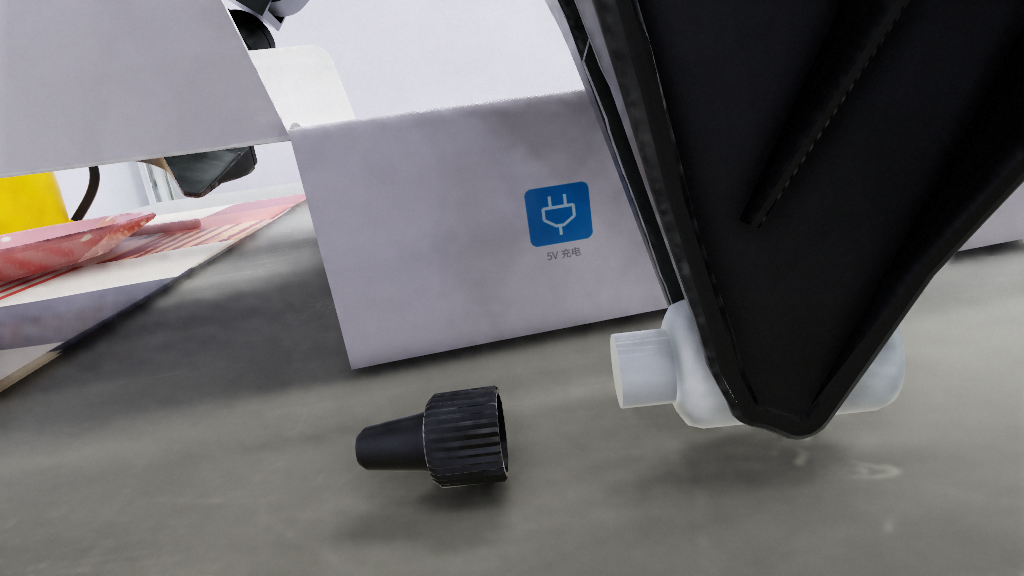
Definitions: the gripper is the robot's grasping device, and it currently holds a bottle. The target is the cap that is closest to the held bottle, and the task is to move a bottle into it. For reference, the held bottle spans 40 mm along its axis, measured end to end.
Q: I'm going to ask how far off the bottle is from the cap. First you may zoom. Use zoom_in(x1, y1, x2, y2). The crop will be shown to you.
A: zoom_in(360, 250, 660, 550)
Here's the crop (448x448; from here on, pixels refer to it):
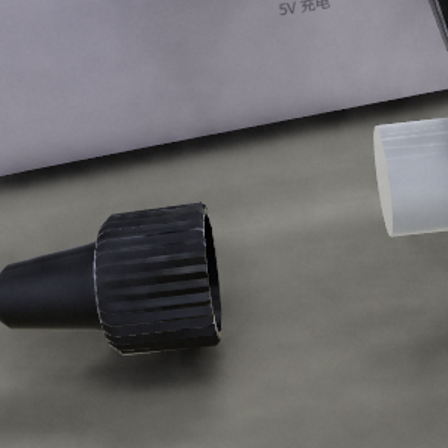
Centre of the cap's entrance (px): (212,271)
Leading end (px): (382,180)
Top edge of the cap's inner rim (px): (205,212)
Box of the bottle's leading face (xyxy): [373, 126, 392, 236]
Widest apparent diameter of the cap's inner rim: 120 px
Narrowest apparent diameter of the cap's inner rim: 10 px
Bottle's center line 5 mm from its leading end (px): (429,175)
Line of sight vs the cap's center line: 85.1°
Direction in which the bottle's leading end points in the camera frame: [-0.99, 0.12, 0.05]
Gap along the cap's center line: 19.5 mm
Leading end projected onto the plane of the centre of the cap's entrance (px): (202,203)
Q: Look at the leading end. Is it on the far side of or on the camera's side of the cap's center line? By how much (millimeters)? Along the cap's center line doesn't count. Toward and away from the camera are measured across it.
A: 3.2 mm to the camera's side
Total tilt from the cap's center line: 0.9°
